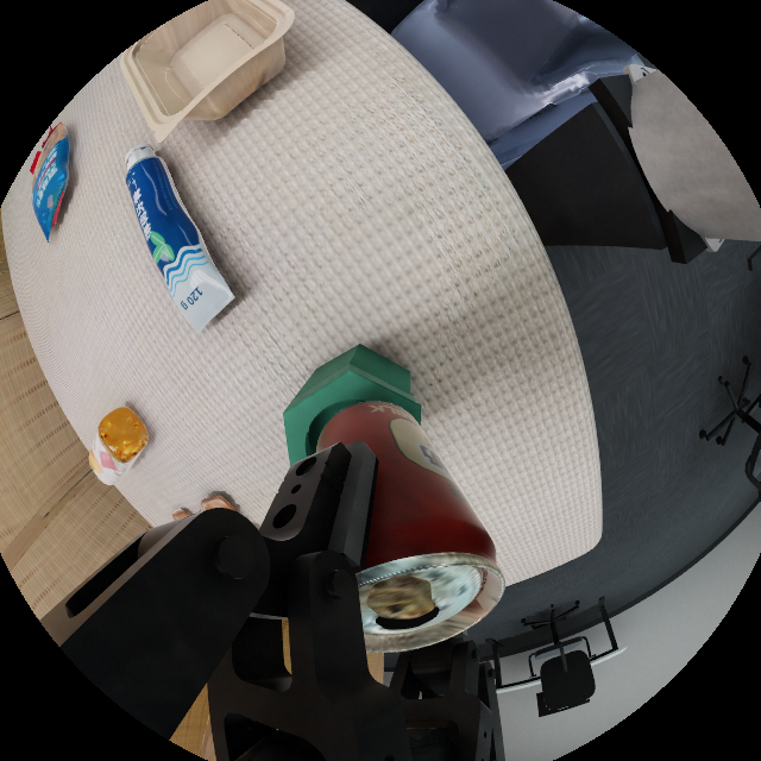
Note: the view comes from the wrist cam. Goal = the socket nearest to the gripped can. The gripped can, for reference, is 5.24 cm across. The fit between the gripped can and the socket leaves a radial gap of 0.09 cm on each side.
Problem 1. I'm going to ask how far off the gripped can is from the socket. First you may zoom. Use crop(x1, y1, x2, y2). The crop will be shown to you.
crop(150, 280, 550, 680)
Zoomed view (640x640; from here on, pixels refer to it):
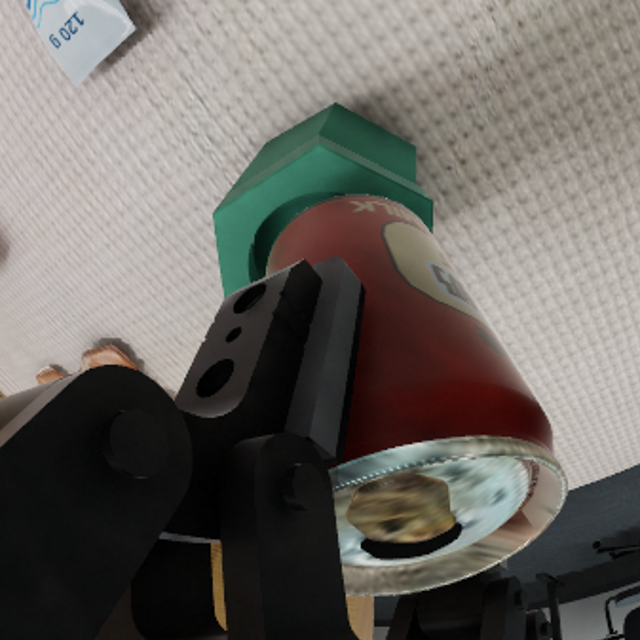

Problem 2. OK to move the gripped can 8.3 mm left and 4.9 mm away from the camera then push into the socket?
No. Swing the gripped can's tail end 6° toward the camera, pivoting on its leading end. Then make that move, and slide it straight in.

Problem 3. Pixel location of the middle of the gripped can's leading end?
[353, 274]

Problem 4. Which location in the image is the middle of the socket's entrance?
[326, 268]

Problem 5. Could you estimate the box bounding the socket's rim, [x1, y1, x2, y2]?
[248, 192, 404, 335]

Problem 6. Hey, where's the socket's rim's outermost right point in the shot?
[404, 256]

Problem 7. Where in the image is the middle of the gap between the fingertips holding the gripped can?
[387, 391]

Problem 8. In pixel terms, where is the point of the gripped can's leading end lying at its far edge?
[362, 340]

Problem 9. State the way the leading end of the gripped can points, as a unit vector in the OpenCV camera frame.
[-0.14, -0.27, 0.95]

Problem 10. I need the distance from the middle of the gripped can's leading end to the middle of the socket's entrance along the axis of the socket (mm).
18.9 mm

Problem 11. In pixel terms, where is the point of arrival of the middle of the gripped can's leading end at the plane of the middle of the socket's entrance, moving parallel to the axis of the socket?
[348, 252]
